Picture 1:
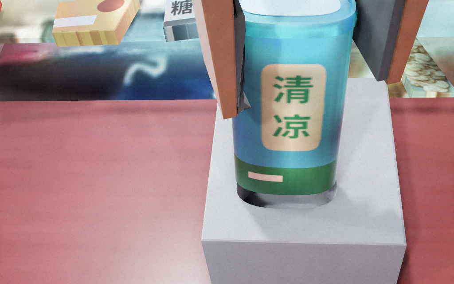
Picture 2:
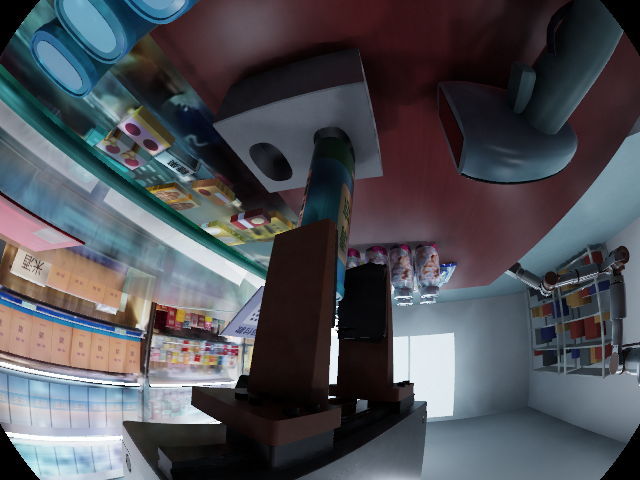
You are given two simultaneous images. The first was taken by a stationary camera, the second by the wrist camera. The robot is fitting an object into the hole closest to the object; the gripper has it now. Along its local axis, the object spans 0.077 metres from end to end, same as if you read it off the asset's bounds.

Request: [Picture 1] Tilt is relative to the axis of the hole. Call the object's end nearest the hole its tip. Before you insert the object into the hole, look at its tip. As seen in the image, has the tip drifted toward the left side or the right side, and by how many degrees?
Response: The left side, 2 degrees

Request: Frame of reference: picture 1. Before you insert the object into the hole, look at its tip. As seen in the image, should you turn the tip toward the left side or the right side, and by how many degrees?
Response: The right side, 2 degrees

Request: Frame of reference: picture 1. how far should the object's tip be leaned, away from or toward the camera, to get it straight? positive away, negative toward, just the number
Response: +5°
